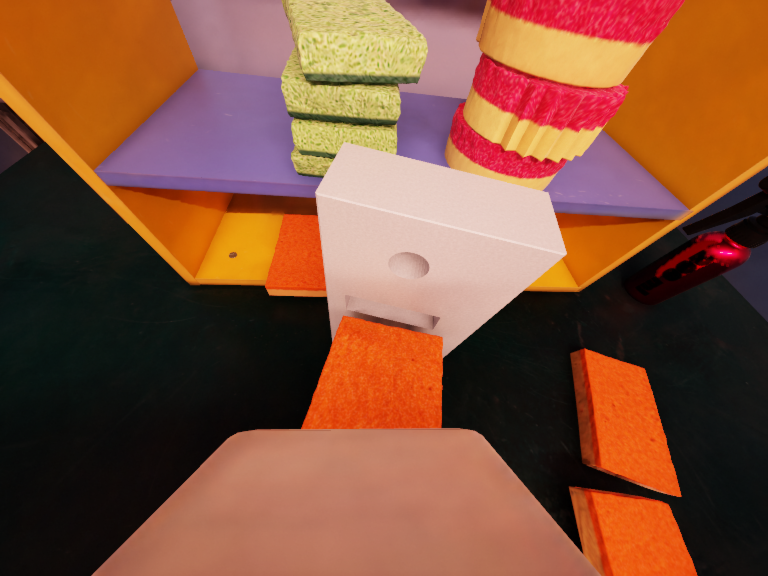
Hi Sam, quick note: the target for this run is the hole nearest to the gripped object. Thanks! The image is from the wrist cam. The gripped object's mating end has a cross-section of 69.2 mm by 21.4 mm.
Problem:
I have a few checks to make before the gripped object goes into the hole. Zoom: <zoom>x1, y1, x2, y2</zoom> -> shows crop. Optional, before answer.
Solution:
<zoom>280, 240, 500, 460</zoom>
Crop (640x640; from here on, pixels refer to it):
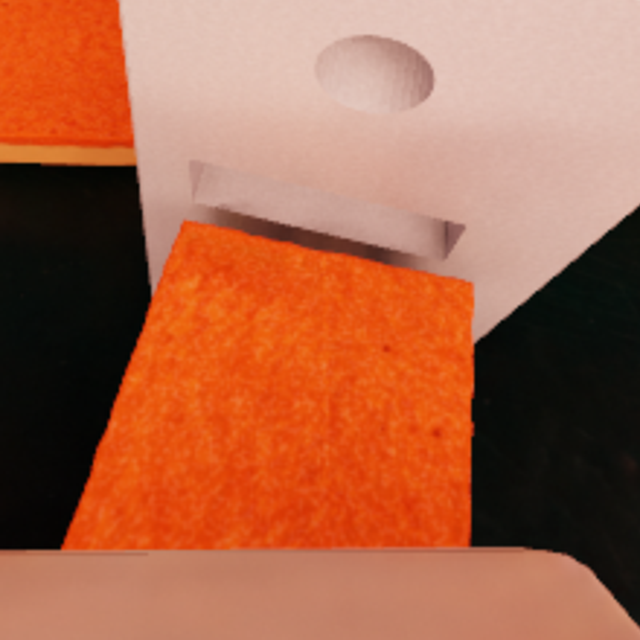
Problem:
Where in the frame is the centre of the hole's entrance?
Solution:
[323, 213]
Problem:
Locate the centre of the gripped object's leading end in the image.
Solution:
[325, 270]
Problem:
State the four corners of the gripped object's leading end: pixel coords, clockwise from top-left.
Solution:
[186, 212], [478, 280], [452, 323], [186, 261]
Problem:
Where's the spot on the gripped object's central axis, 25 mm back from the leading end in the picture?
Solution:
[306, 368]
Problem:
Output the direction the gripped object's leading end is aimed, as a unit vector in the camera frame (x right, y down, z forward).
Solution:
[0.19, -0.71, 0.67]
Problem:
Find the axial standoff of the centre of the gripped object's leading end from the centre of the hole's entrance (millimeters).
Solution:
15.9
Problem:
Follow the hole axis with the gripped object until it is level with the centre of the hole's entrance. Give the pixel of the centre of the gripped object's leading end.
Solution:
[335, 212]
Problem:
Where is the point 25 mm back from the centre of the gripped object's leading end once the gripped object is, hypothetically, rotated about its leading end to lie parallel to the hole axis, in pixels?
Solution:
[305, 375]
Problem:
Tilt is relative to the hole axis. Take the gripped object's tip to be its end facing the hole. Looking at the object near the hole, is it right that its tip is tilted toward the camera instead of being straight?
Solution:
No
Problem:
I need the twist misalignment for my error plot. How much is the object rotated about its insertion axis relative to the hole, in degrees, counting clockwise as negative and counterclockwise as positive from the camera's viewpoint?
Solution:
3°
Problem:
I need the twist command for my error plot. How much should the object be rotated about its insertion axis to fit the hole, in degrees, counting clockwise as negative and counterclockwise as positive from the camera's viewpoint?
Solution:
-3°
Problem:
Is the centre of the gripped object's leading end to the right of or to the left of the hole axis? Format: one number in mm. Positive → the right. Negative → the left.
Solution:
+3.1
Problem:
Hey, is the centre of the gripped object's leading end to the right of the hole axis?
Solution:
yes
